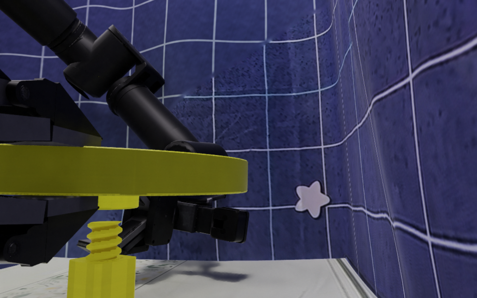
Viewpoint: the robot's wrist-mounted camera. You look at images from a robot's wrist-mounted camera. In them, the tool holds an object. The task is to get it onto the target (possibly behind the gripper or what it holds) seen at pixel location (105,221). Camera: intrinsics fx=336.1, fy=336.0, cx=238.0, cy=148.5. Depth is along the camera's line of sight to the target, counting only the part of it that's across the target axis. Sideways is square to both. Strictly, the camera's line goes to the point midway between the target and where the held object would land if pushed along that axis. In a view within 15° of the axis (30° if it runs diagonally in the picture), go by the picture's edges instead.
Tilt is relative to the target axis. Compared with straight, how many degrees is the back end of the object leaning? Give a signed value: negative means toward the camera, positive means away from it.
-4°
